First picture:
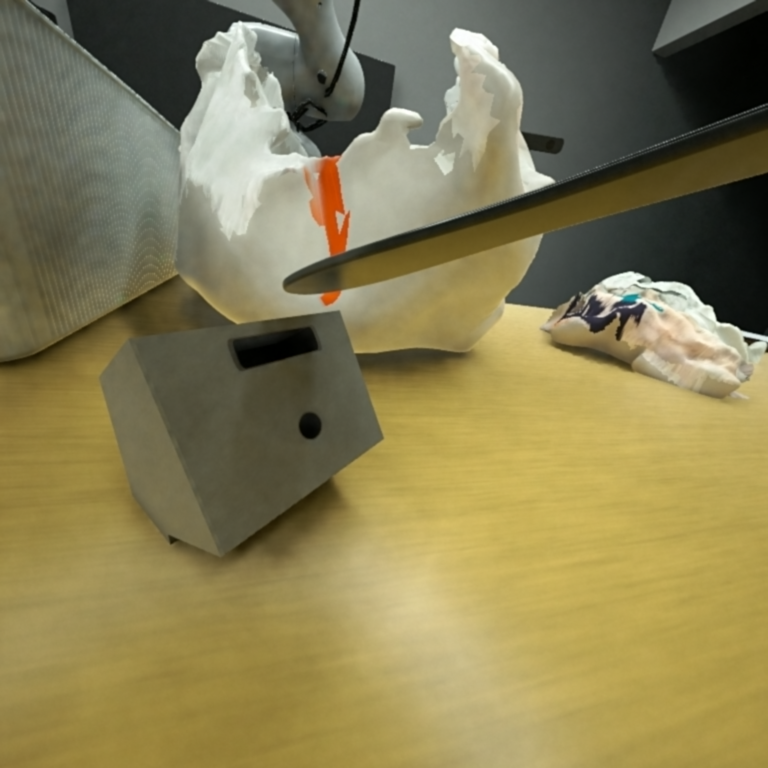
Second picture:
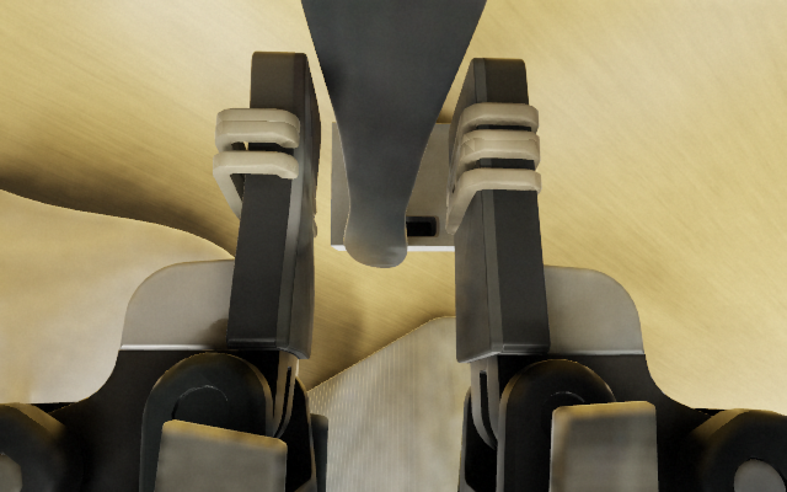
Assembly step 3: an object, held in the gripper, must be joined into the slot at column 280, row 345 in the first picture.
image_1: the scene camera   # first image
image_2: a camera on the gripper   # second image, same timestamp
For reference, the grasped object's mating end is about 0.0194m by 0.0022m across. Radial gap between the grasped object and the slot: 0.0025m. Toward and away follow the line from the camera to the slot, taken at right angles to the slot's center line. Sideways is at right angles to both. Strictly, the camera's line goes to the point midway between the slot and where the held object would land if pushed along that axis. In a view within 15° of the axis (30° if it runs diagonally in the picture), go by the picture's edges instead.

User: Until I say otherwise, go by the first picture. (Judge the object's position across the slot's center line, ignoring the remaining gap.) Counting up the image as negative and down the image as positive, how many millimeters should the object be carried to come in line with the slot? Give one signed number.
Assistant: +10 mm
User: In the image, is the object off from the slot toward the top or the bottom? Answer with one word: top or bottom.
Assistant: top
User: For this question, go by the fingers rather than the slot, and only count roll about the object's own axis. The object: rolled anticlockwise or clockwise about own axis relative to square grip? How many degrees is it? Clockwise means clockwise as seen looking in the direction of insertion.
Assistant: 9° clockwise
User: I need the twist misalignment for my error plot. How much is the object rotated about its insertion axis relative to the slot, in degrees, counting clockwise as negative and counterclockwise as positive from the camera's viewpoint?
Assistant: -9°
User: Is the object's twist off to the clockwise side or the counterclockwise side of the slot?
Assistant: clockwise
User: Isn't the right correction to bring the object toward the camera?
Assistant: Yes
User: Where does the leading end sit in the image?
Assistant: (293, 290)
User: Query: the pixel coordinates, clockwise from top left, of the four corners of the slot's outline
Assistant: (230, 340), (311, 326), (319, 349), (242, 369)
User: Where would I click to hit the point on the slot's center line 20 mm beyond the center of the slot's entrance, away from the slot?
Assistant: (329, 321)
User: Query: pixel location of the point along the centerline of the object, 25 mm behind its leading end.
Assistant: (358, 270)
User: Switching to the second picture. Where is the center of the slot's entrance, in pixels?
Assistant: (403, 226)
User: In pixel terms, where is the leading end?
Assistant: (375, 264)
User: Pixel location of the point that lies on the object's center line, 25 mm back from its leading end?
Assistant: (376, 247)
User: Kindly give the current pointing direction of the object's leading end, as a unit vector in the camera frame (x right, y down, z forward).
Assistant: [-0.05, 0.25, 0.97]
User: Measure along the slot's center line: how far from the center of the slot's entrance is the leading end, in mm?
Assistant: 1 mm
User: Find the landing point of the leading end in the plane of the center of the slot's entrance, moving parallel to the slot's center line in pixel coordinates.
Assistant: (375, 264)
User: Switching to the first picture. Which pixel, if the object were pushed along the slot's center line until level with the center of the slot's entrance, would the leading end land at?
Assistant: (292, 291)
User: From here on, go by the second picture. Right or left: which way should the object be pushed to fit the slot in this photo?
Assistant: It should be pushed to the right.
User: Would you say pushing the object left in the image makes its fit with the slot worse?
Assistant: Yes
